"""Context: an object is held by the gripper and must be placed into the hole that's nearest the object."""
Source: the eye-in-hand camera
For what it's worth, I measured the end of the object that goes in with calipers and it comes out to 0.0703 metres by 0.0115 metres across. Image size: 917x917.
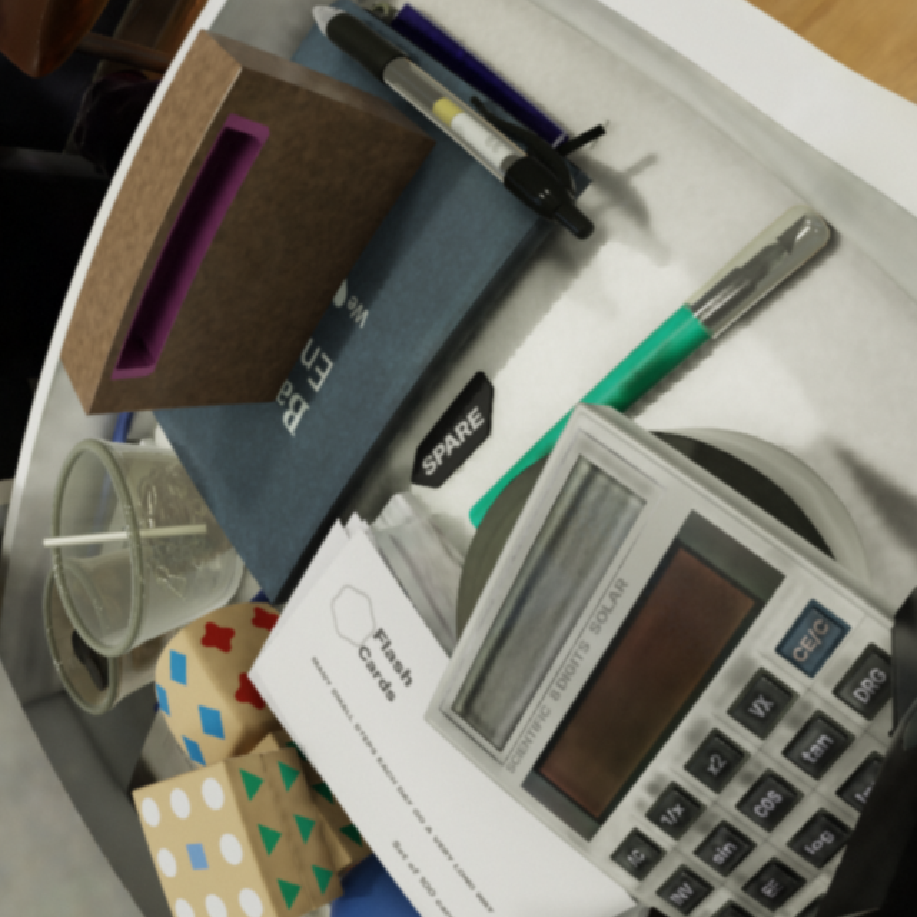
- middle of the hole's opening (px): x=181, y=257
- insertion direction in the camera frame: [-0.67, -0.73, 0.15]
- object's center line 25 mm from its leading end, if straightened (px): x=598, y=680
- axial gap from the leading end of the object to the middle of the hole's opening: 116.3 mm
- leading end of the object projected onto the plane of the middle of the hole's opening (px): x=214, y=214
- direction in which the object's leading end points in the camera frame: [-0.78, -0.58, 0.25]
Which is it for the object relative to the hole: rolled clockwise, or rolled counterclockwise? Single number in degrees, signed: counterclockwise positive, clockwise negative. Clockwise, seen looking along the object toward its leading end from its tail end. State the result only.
+1.8
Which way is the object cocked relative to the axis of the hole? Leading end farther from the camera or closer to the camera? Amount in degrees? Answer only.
8.6 deg farther
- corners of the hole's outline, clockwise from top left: x=224, y=127, x=265, y=138, x=153, y=368, x=115, y=369
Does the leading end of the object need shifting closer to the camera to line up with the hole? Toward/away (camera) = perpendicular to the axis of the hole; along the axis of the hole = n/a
no
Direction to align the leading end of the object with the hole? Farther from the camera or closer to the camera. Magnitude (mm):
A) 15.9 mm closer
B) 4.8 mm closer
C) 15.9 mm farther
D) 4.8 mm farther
D
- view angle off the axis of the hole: 42.0 deg
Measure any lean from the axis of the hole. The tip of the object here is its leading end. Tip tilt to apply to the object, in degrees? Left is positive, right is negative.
-9.3°
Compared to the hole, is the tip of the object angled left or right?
Left.
